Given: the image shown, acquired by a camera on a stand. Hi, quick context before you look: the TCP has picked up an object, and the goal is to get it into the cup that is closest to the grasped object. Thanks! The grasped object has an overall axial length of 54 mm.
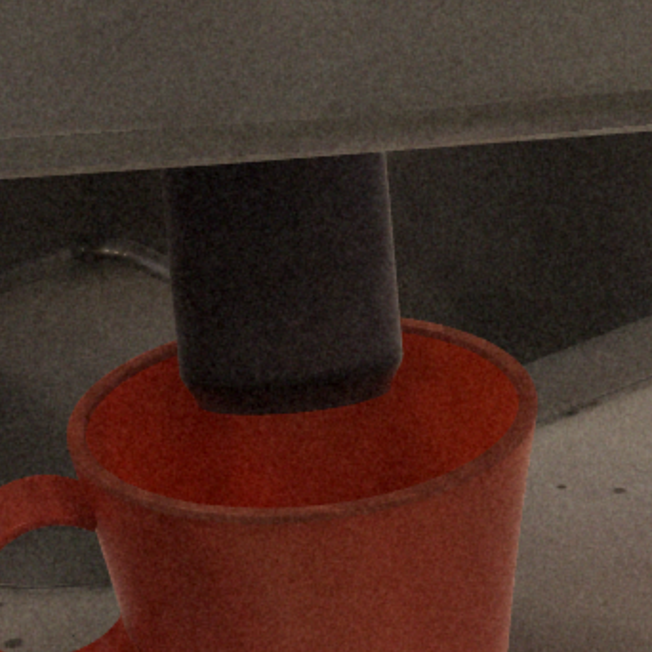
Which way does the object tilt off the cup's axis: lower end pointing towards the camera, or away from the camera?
towards
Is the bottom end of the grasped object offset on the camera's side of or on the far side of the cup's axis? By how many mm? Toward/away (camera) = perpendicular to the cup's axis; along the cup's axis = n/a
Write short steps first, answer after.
Lower end at (294, 396), cup at (301, 408)
Gap along the axis ≈ 3.7 mm
Pushed straight in, it lands at (296, 424)
Its miss has a component of 14.6 px towards the camera
Scale that way ≈ 3.44 px/mm
Offset = 14.6 / 3.44 = 4.2 mm
So: camera's side, 4.2 mm
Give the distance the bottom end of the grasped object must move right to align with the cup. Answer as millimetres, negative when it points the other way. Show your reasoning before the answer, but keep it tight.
Lower end at (294, 396), cup at (301, 408)
Gap along the axis ≈ 3.7 mm
Pushed straight in, it lands at (296, 424)
Its miss has a component of 5.8 px left
Scale that way ≈ 8.13 px/mm
Offset = 5.8 / 8.13 = 0.7 mm
So: 0.7
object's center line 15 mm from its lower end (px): (283, 275)
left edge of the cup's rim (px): (83, 428)
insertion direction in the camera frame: [0.08, 0.90, 0.43]
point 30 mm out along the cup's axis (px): (281, 184)
